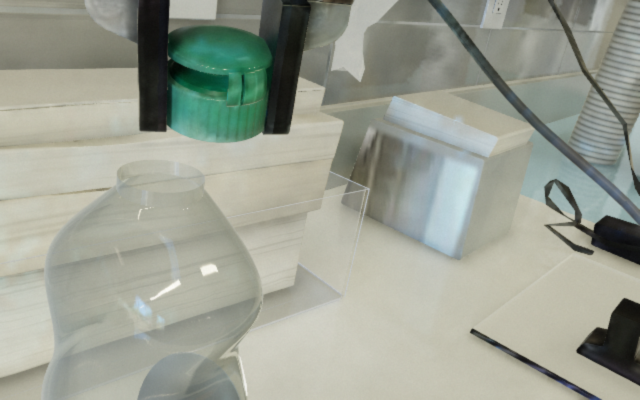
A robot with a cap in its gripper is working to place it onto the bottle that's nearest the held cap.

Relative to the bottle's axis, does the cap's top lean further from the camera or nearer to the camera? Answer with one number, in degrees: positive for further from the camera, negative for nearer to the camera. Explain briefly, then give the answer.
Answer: If it were straight, the cap would be seen about 74° from end-on
It's seen about 61° from end-on
Its top leans 74 - 61 = 13° nearer to the camera, so its leading end points further from the camera
So: -13
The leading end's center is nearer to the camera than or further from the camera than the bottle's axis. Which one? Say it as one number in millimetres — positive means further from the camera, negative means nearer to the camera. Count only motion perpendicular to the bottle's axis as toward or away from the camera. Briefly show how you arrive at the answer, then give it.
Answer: Leading end at [214, 114], bottle at [160, 189]
Gap along the axis ≈ 20.2 mm
Pushed straight on, it lands at [208, 181]
Its miss has a component of 12.3 px further from the camera
Scale that way ≈ 1.39 px/mm
Offset = 12.3 / 1.39 = 8.8 mm
So: 8.8
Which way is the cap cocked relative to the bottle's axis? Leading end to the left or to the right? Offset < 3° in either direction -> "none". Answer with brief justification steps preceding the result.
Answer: Leading end at [214, 114]
20 mm back along its center line: [220, 47]
If it were straight, that would be at [222, 42]
The difference has a component of 2.1 px to the left
At about 3.87 px/mm, that's 2.1 / 3.87 = 0.5 mm
Its top leans asin(0.5 / 20) = 1° that way, so its leading end points to the right
So: none
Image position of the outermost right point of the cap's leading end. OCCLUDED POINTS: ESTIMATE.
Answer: [267, 119]
